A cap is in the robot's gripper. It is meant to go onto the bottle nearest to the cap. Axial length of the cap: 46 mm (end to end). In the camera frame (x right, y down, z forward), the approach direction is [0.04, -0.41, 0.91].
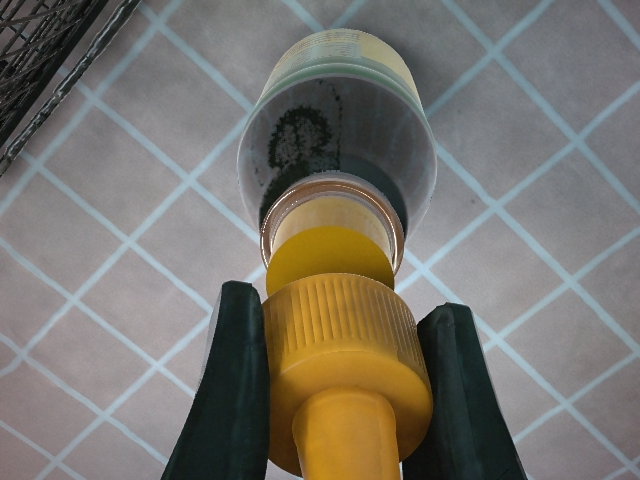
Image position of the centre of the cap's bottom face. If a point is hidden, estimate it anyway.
[330, 343]
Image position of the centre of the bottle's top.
[329, 285]
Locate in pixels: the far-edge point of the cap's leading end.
[325, 407]
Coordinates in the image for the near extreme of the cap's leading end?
[336, 271]
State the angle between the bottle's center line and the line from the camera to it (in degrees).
28°
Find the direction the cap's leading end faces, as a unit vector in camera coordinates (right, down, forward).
[-0.08, -0.52, 0.85]
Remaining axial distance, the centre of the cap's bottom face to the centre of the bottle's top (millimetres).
13.4 mm
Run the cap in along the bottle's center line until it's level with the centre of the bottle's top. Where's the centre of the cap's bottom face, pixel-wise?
[332, 307]
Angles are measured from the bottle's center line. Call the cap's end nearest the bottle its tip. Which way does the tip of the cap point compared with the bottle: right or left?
Left
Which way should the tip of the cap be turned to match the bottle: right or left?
Right
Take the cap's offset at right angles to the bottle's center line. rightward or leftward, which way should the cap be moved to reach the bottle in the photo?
leftward
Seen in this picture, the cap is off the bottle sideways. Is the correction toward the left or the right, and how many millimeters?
Toward the left, 0.8 mm
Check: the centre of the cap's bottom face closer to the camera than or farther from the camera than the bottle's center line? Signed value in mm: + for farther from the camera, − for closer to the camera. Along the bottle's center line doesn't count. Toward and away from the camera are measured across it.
4.9
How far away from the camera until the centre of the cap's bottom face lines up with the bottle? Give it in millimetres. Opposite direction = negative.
-4.9
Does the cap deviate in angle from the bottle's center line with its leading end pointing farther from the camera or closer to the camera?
closer
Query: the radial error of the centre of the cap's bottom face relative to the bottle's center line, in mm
4.9 mm
